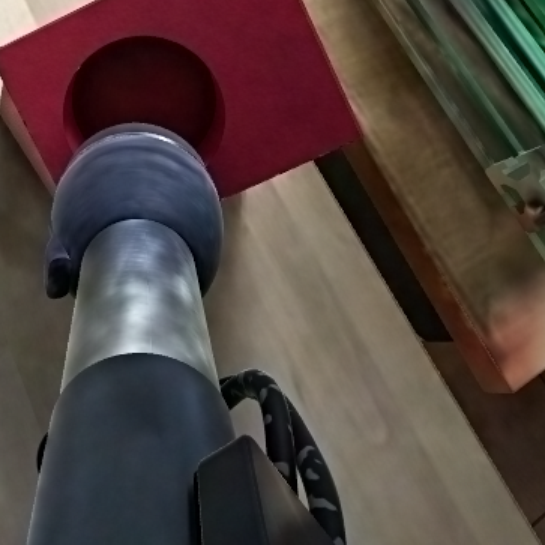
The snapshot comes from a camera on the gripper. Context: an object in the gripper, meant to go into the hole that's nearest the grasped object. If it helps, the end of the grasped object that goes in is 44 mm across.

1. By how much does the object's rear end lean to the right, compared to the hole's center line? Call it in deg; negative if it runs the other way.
1

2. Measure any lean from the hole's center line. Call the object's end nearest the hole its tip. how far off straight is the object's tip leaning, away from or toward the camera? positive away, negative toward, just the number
-2°

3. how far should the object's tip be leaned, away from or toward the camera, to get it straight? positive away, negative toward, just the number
+2°

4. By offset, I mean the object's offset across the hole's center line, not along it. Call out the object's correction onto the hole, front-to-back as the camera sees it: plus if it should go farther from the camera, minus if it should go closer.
-20.5 mm

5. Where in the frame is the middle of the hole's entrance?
(143, 116)

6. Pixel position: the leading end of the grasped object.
(136, 194)

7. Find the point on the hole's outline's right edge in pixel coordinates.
(225, 117)

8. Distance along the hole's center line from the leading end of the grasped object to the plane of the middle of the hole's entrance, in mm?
Can't tell exactly from nearly end-on: about 0 to 15 mm. A side view would settle it.

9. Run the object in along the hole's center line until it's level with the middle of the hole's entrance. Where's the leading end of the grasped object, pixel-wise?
(136, 183)

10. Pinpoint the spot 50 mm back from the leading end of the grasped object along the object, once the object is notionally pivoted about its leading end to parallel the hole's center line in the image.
(134, 272)

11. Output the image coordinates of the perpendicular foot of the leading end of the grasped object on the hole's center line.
(143, 123)

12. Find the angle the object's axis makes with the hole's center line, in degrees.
3°

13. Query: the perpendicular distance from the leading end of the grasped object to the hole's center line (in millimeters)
20.6 mm
